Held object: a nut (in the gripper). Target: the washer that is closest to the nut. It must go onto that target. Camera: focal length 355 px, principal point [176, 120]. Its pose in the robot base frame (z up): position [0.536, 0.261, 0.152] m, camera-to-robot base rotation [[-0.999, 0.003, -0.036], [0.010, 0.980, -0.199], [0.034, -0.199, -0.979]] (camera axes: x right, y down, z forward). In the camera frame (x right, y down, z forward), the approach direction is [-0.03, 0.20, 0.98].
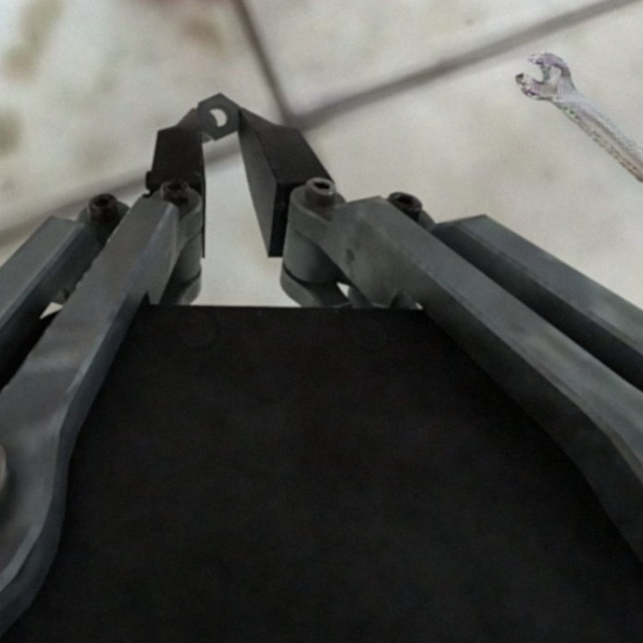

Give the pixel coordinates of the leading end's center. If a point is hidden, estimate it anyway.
[216, 118]
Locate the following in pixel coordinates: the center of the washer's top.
[200, 125]
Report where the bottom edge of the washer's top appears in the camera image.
[200, 143]
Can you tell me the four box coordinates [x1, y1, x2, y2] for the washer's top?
[182, 108, 218, 143]
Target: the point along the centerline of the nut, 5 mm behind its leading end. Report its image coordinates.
[217, 117]
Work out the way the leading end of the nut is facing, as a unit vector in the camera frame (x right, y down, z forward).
[0.03, 0.12, 0.99]
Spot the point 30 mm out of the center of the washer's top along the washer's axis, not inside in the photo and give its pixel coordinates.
[208, 110]
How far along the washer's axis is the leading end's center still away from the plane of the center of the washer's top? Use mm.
Hard to tell when looking along the axis: probably 12 to 29 mm. A side view would help.
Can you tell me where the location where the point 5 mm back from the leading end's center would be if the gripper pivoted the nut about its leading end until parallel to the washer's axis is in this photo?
[218, 115]
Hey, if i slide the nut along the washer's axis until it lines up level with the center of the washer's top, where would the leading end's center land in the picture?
[208, 130]
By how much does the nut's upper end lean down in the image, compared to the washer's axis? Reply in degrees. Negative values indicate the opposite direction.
5
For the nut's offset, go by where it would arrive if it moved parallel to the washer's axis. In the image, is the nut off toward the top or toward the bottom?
Bottom
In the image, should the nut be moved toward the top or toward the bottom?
Top
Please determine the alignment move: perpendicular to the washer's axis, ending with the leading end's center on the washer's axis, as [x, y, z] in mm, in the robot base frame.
[3.5, -2.1, 0.0]
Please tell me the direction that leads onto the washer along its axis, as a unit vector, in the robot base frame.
[0.00, 0.00, -1.00]
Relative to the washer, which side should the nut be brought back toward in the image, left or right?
Left
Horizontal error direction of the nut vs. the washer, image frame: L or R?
R
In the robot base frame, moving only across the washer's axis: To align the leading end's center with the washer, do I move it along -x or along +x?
+x
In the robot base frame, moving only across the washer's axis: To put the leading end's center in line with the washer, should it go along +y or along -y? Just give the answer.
-y
